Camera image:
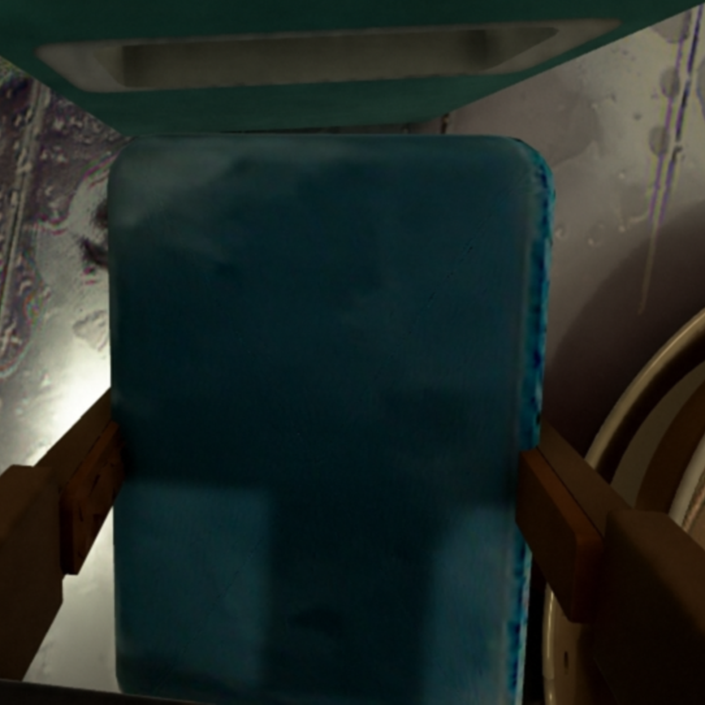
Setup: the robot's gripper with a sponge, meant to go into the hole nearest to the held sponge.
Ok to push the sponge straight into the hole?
No. Tilt the sponge's back end 4° to the right and 5° toward the viewer, pivoting on its leading end. Twist it 8° clockwise, as seen from its back end. Then guide it straight in.
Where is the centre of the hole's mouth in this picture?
[317, 61]
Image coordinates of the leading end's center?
[320, 135]
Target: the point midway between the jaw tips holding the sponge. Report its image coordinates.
[313, 423]
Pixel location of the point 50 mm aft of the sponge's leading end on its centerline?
[315, 401]
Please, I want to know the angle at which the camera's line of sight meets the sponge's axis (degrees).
88°
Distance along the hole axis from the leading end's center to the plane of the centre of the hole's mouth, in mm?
13.4 mm
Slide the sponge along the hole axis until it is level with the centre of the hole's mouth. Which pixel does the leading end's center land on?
[316, 60]
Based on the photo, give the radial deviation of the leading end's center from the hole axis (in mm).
0.4 mm
